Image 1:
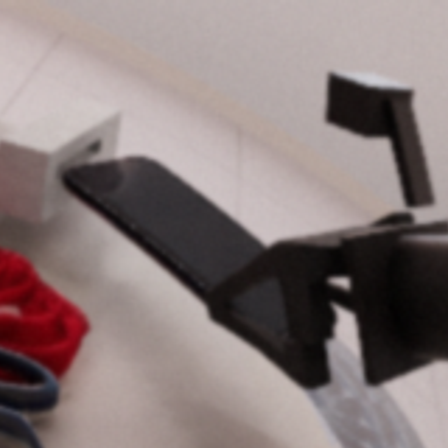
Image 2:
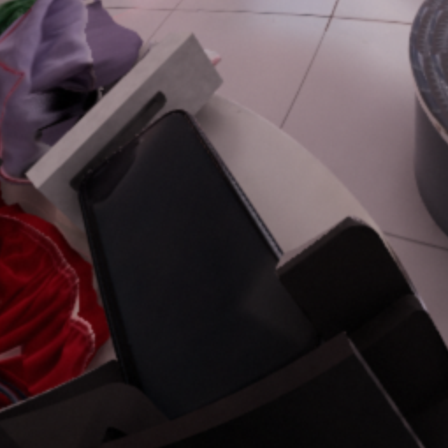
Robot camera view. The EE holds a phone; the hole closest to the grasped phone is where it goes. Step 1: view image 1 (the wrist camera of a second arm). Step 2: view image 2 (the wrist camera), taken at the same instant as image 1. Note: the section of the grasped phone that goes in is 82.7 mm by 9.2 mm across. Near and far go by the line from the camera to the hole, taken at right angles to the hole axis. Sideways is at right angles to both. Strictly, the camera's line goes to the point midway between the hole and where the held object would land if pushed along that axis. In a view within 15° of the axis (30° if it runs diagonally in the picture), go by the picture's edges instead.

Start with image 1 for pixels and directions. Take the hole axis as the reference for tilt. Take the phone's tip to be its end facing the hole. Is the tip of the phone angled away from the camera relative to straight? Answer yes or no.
yes
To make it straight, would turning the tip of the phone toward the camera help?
Yes
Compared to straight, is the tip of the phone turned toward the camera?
No
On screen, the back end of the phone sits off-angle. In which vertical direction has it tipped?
Down
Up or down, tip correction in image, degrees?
Down 16.5°
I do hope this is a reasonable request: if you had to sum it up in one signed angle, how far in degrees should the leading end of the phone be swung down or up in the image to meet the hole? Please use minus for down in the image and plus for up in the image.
-16.5°
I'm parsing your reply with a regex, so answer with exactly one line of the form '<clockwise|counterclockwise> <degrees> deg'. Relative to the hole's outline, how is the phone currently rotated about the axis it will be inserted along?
counterclockwise 5.9 deg
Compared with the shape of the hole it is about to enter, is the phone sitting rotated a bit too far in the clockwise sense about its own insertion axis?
No
